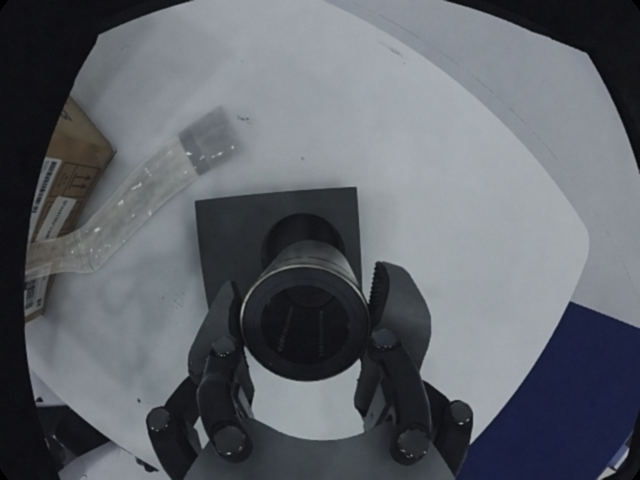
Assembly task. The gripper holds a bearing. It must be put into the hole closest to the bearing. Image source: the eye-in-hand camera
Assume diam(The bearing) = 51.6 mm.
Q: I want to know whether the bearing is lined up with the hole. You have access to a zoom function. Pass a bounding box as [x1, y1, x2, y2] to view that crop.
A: [170, 150, 410, 390]
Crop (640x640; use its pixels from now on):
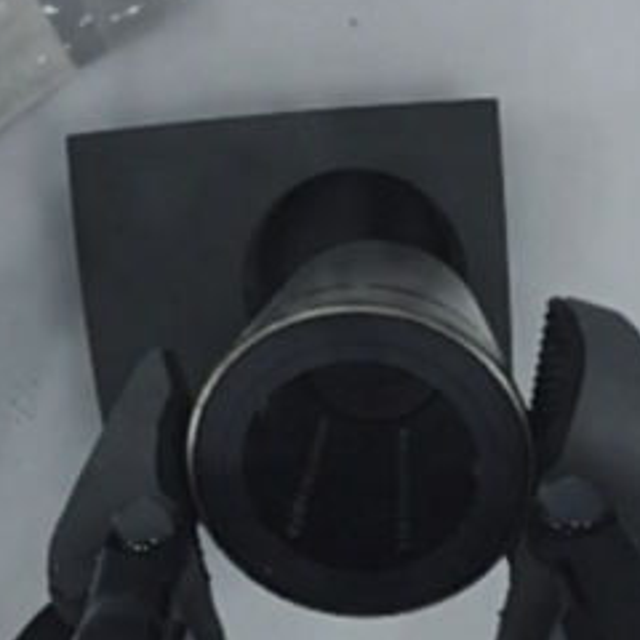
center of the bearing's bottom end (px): x=375, y=348
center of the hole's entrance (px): x=354, y=282
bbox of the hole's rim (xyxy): [241, 168, 467, 391]
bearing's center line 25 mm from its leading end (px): x=371, y=381
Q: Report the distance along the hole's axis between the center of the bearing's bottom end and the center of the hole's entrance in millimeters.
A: Hard to tell from nearly end-on: about 0 to 16 mm. A look from the side would help.
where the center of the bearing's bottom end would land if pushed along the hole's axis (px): x=373, y=336
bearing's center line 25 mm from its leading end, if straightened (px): x=380, y=380
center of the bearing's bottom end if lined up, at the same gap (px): x=355, y=292
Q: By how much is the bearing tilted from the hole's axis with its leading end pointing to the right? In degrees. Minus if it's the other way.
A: +4.2
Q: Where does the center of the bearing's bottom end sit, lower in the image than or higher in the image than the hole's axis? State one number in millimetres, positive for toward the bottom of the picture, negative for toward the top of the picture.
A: +13.7
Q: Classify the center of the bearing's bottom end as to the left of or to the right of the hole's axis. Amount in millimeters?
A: 4.6 mm right
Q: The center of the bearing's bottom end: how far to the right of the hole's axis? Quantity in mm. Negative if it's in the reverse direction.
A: +4.6
